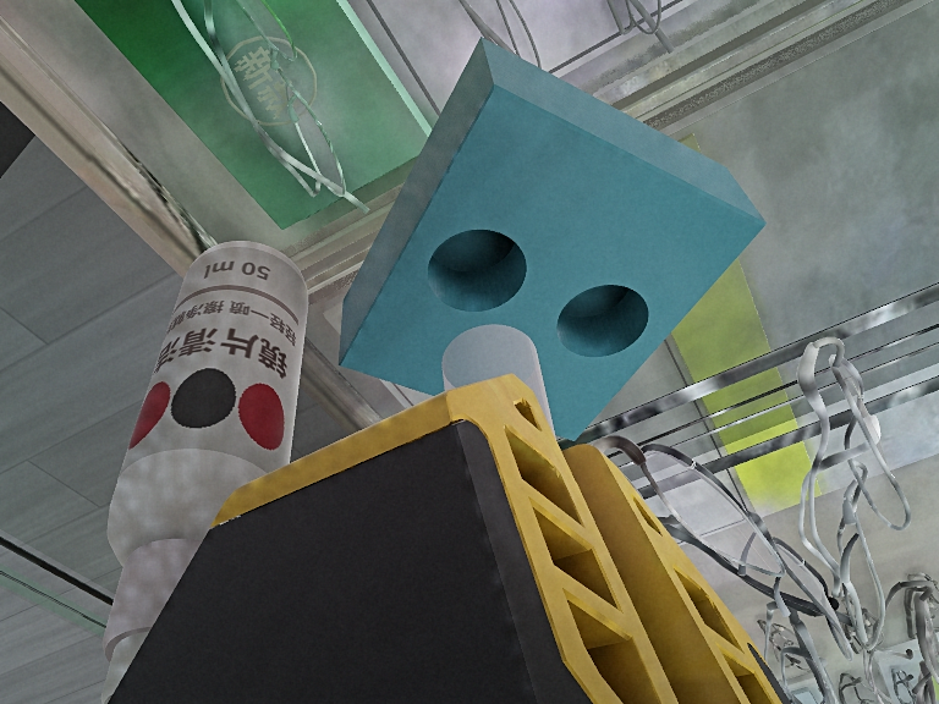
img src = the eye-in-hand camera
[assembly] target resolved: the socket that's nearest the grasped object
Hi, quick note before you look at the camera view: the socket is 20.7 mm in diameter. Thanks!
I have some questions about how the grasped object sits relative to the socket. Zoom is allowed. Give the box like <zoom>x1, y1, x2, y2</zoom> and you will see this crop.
<zoom>270, 110, 600, 440</zoom>
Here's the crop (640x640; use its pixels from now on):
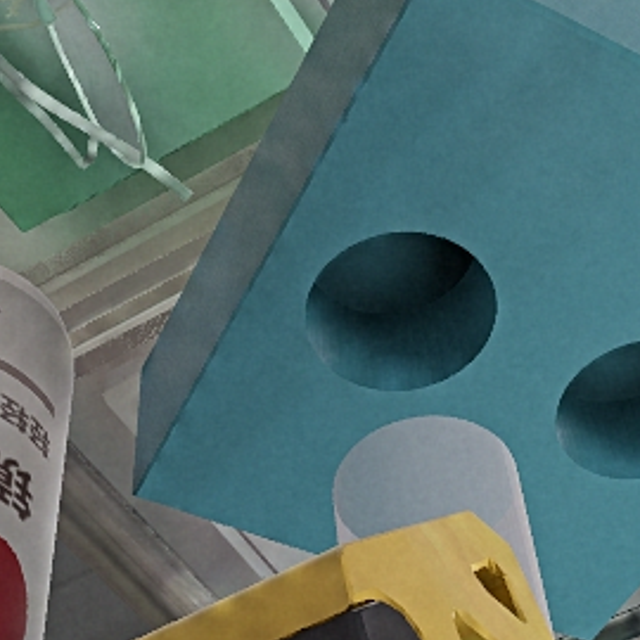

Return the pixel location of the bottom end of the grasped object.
(425, 488)

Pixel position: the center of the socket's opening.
(401, 314)

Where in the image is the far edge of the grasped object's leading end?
(435, 553)

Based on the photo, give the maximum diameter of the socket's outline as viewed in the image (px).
193 px

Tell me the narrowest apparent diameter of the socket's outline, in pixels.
158 px

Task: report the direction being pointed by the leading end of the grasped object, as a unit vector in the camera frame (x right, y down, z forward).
[-0.09, -0.65, 0.75]

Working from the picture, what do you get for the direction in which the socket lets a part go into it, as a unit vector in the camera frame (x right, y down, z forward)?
[-0.08, -0.66, 0.75]

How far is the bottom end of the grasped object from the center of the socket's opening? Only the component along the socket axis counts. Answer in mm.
32.7 mm

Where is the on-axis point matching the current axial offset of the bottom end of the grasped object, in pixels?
(433, 523)

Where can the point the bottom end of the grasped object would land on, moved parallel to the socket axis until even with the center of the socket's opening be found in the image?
(393, 281)

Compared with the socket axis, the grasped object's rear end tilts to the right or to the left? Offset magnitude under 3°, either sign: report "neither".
neither

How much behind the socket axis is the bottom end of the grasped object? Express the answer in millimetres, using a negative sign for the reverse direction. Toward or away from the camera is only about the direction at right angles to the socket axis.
-4.4

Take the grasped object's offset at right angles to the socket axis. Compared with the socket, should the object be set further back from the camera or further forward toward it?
Further back

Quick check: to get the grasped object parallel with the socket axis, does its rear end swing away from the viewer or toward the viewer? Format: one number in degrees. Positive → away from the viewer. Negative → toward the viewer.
0.0

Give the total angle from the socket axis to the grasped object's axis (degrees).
0.4°
